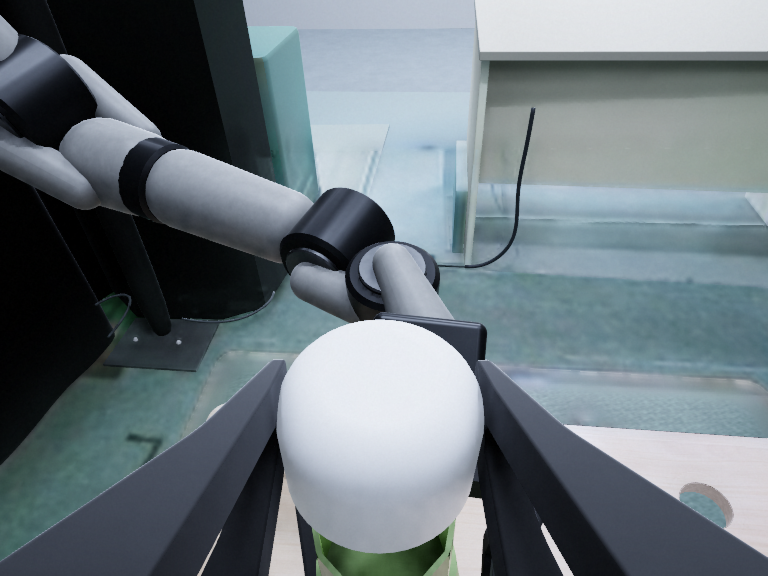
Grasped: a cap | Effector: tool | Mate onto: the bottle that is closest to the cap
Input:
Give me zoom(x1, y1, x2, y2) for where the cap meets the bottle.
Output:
zoom(220, 226, 570, 576)
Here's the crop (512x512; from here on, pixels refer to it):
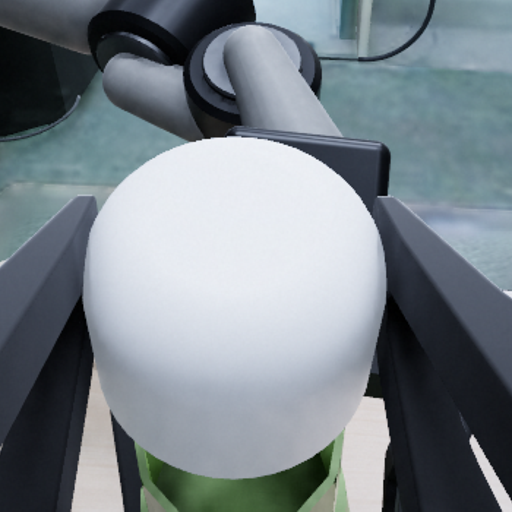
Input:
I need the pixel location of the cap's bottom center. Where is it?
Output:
[233, 339]
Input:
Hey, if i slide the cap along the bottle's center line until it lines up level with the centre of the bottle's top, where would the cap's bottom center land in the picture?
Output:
[238, 414]
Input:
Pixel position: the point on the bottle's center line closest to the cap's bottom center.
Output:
[233, 352]
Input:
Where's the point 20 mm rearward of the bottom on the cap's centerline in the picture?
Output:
[236, 262]
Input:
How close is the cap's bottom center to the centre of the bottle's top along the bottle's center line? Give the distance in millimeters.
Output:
24.2 mm
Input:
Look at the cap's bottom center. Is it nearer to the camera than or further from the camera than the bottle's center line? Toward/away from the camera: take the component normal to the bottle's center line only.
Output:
further
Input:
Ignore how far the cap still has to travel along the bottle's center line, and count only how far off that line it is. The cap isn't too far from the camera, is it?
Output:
Yes, it is.
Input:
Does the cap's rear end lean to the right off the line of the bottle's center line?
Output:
yes
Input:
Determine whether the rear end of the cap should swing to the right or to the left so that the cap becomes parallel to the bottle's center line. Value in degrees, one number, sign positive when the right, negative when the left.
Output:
-3
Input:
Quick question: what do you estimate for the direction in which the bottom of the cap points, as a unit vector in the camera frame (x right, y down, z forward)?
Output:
[-0.02, 0.75, 0.66]
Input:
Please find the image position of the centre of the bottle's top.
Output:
[238, 426]
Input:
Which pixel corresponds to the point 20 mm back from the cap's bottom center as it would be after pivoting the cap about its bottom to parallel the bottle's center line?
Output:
[228, 261]
